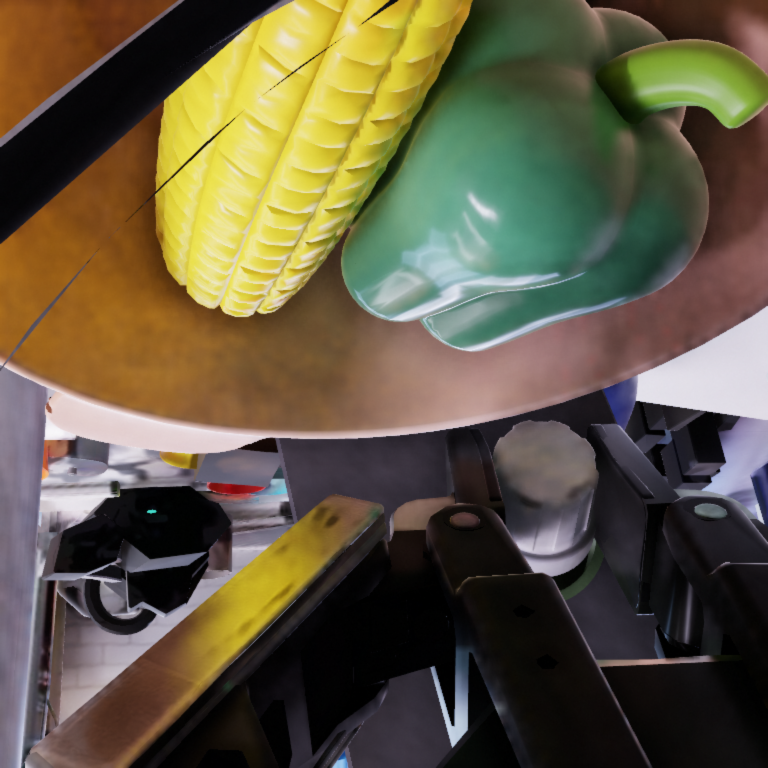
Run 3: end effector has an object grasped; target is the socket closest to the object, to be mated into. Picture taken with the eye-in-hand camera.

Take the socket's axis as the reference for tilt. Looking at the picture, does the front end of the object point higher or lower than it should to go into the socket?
lower
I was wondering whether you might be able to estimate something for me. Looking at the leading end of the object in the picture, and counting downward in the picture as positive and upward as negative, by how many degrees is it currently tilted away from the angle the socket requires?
+15°
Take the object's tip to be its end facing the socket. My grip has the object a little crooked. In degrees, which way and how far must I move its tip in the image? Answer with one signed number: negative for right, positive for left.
-4°
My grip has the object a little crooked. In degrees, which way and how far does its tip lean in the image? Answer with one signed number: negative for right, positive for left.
4°
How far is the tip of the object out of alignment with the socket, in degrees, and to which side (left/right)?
4 degrees, left
